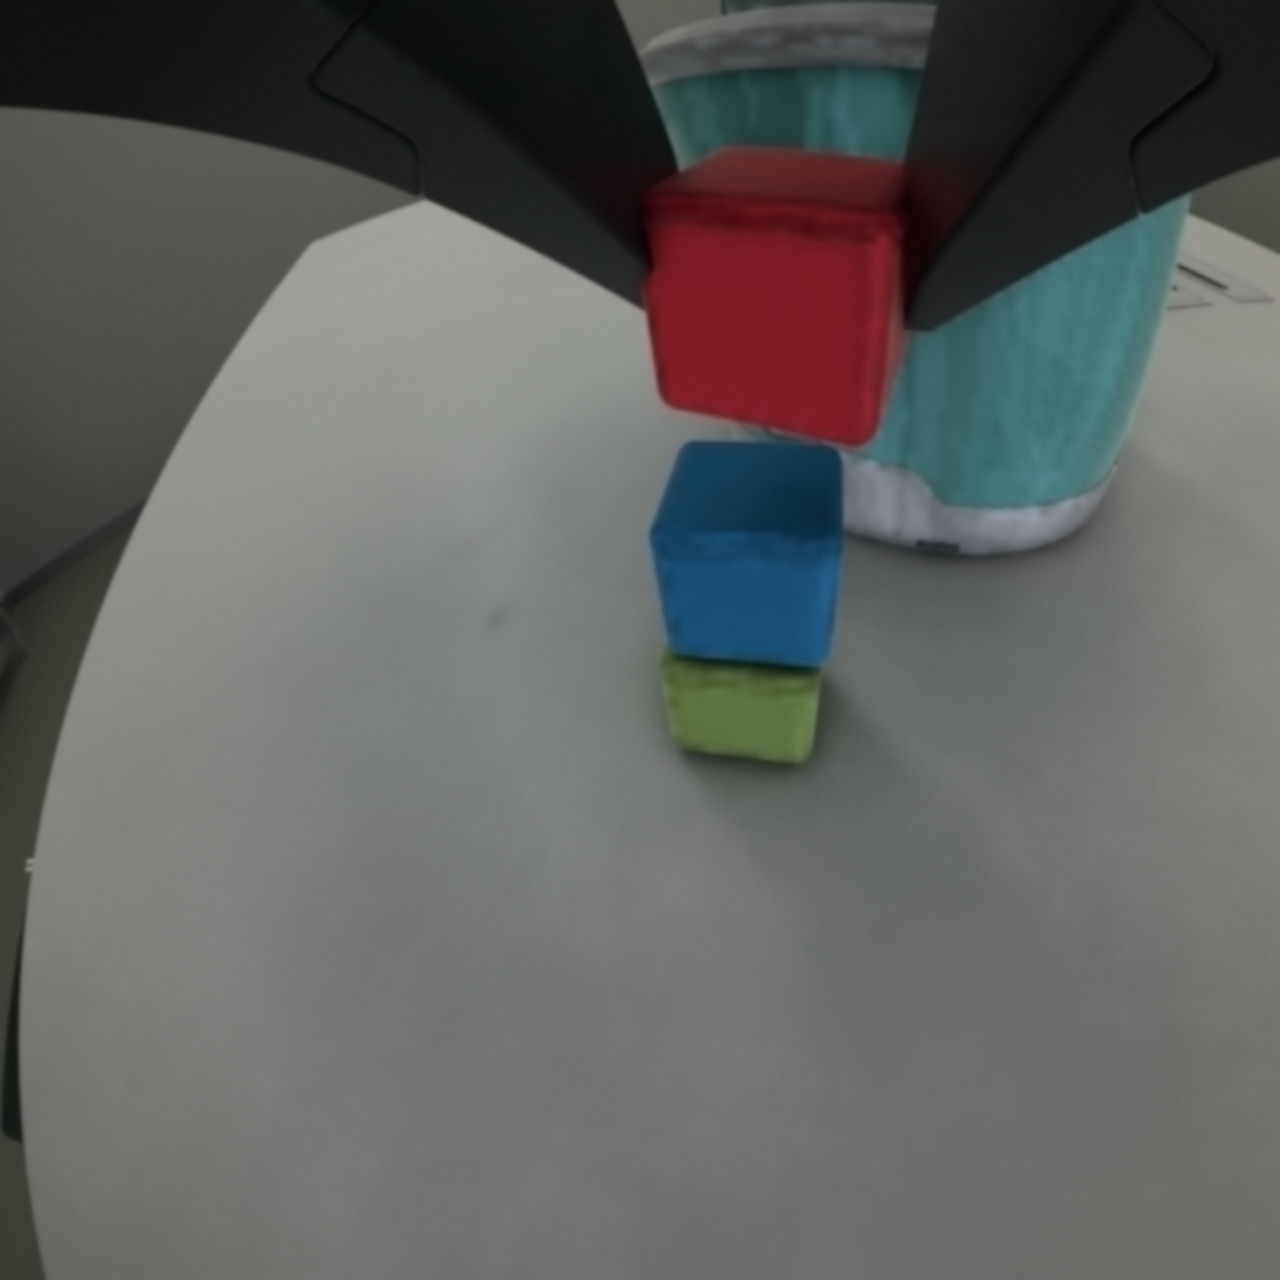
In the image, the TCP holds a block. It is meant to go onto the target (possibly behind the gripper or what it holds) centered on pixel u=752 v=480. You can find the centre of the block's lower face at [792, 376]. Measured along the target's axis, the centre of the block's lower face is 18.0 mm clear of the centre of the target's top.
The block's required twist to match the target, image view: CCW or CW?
CCW

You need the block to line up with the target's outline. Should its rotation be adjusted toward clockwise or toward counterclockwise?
It should be adjusted toward counterclockwise.

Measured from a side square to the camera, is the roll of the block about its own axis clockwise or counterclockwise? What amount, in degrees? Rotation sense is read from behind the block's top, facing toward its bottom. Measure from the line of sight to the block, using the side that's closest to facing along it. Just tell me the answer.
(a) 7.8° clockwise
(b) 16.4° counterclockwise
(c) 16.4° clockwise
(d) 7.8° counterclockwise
c

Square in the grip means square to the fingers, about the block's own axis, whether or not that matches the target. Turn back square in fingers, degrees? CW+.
-13.5°

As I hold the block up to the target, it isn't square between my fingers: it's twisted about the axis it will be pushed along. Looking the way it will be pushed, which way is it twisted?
Clockwise

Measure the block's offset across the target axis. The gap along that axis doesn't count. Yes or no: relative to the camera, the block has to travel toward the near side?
No

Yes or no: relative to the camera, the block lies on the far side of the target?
No

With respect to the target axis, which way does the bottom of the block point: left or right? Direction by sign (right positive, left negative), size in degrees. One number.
-1.3

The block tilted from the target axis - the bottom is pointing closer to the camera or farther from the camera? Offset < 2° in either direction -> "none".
Farther

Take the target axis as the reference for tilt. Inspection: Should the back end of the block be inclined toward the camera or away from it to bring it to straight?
The back end should be inclined 7.0° away from the camera.
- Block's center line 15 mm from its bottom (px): [791, 264]
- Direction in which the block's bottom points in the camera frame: [0.14, 0.56, 0.81]
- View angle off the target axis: 55.7°
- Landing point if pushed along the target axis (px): [792, 494]
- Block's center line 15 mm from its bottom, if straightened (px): [787, 259]
